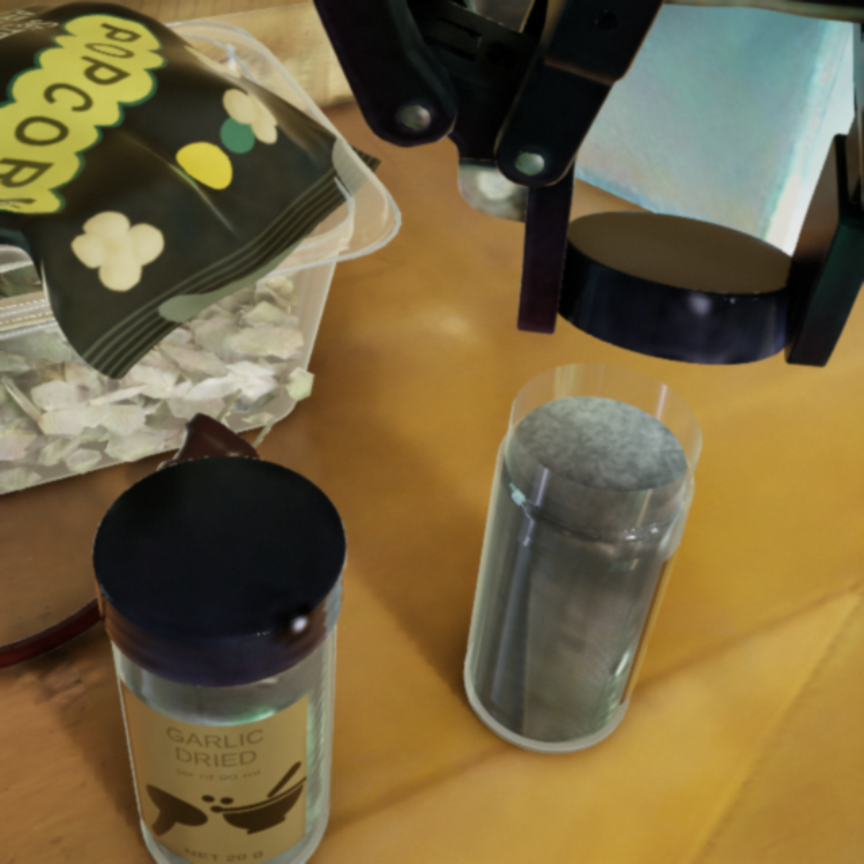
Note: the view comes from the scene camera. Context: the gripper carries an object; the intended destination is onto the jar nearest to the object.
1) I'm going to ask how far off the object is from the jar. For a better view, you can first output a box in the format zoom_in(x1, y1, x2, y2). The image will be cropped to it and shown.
zoom_in(380, 250, 850, 720)
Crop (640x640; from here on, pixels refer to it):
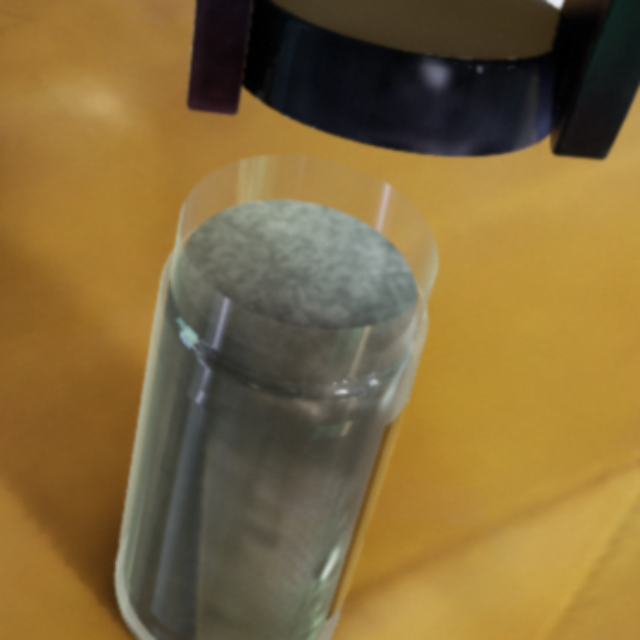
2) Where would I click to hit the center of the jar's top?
(298, 277)
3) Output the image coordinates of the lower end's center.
(391, 88)
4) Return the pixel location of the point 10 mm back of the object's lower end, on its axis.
(406, 20)
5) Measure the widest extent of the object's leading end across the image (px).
328
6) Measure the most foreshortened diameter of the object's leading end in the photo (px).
112
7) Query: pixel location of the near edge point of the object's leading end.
(377, 148)
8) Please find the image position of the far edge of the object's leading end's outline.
(402, 38)
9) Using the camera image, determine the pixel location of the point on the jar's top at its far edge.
(318, 203)
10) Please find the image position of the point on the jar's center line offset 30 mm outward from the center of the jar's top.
(334, 123)
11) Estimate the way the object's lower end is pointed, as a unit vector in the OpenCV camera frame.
[-0.12, 0.88, 0.46]
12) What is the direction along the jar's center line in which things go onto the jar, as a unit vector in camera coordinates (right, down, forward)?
[-0.08, 0.74, 0.67]
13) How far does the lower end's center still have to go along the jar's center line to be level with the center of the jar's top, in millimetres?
37.8 mm
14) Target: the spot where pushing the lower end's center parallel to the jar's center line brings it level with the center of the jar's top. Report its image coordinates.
(340, 287)
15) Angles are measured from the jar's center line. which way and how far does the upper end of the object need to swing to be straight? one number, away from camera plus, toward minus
-15°
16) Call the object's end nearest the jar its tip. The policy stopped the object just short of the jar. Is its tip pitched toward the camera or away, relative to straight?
Its tip is pitched toward the camera.
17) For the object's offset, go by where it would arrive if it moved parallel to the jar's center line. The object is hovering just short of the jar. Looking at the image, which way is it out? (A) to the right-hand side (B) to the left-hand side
A
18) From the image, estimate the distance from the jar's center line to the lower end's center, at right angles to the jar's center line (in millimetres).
6.5
